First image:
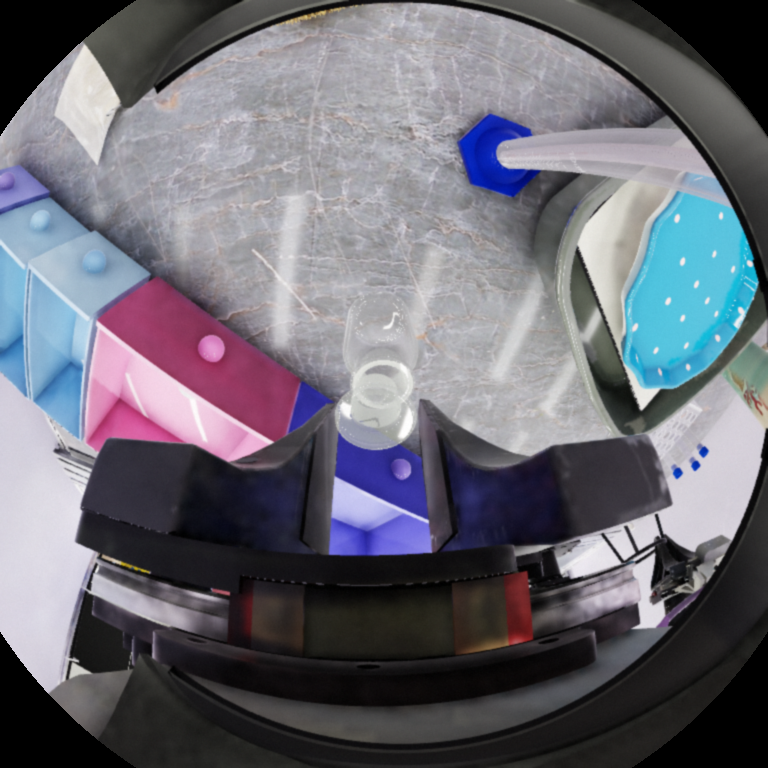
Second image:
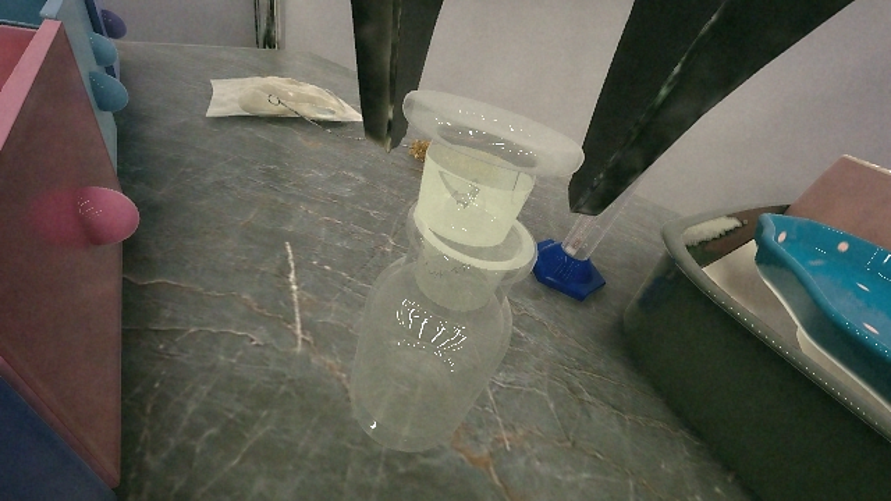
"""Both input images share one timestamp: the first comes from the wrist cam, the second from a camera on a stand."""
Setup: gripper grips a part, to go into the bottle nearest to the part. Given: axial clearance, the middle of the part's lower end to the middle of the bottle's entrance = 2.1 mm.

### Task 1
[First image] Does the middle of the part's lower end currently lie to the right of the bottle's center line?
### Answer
No
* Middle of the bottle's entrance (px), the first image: (383, 385)
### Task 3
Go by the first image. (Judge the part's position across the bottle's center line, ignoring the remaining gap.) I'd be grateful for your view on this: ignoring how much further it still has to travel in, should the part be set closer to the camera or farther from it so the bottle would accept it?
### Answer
closer
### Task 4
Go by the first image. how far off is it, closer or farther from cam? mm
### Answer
farther, 2.4 mm
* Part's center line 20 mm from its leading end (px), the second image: (490, 138)
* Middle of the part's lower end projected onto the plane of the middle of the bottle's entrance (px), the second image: (459, 227)
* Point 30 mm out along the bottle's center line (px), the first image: (385, 426)
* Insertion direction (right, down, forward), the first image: [-0.04, -0.60, 0.80]
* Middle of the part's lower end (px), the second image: (461, 220)
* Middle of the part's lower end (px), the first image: (375, 392)
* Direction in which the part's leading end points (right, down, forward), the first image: [-0.03, -0.54, 0.84]
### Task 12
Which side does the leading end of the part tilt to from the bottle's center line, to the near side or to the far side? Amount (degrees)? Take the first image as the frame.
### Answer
Far side, 4.2 degrees
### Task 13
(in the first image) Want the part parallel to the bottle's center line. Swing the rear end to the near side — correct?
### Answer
No
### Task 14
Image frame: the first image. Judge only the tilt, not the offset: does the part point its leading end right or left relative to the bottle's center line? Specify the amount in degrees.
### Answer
Right, 0.7 degrees
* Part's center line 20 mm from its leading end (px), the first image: (375, 416)
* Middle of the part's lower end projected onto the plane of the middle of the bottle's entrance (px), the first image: (375, 389)
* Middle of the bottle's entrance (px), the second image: (475, 227)
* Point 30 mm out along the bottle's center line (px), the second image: (525, 105)
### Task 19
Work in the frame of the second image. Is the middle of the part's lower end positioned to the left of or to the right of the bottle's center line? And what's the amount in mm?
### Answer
Left, 3.8 mm
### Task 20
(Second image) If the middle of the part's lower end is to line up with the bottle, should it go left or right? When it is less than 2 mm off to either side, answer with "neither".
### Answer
Right
